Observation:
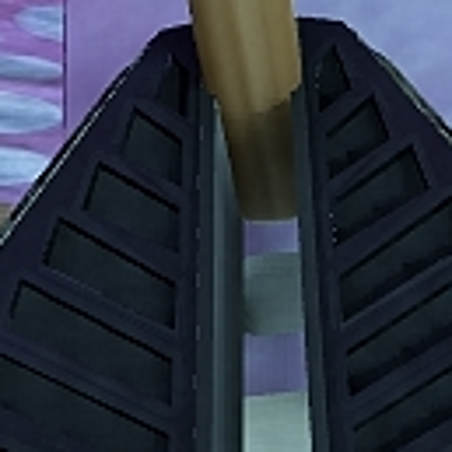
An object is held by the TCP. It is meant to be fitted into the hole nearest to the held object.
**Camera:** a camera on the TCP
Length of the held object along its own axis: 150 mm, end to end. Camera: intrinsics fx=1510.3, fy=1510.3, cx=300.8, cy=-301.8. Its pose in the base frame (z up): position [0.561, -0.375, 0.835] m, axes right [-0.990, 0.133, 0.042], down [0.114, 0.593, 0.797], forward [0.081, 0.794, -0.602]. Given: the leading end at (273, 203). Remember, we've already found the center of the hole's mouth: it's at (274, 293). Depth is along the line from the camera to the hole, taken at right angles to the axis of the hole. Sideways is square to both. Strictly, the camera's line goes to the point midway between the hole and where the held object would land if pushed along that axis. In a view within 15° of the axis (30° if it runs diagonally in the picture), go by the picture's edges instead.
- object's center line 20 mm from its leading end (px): (257, 100)
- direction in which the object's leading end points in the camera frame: [0.05, 0.65, 0.76]
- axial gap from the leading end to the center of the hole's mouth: 25.6 mm
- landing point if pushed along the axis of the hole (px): (311, 286)

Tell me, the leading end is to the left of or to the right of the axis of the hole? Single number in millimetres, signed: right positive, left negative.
3.6

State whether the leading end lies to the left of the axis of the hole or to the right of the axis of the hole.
right

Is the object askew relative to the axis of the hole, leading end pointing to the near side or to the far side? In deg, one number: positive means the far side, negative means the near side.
-1

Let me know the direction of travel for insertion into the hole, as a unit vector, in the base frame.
[0.00, 1.00, 0.00]

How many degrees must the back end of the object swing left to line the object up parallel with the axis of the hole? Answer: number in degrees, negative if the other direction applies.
6

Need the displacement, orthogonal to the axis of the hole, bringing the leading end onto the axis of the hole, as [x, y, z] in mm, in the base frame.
[3.8, 0.0, 0.3]
